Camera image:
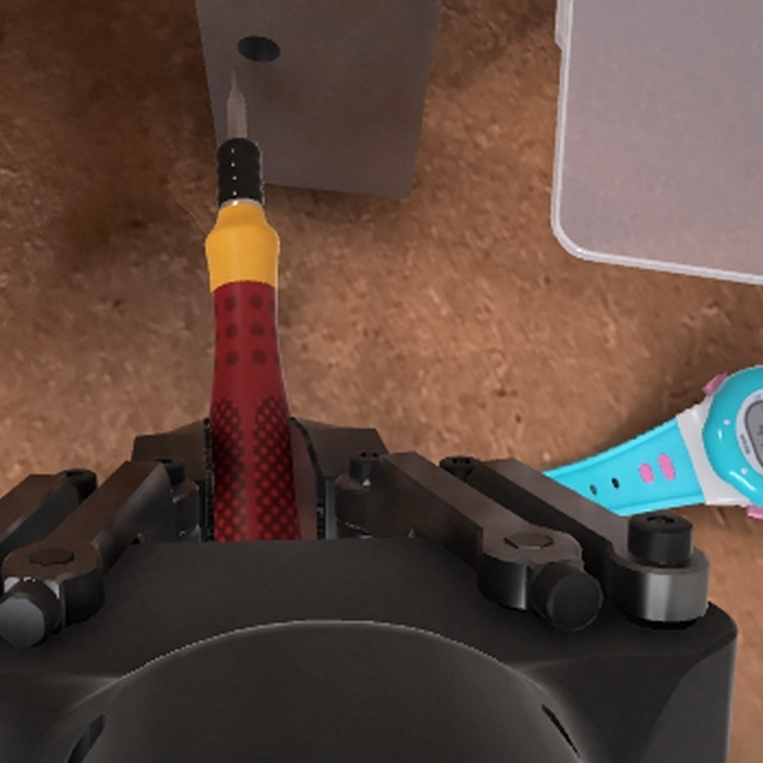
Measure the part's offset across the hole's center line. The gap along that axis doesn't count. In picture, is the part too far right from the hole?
No
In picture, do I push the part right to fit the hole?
Yes
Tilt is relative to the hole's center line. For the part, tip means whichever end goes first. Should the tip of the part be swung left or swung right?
It should be swung right.
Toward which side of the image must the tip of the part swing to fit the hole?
Right
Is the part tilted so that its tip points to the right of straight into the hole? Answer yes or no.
no
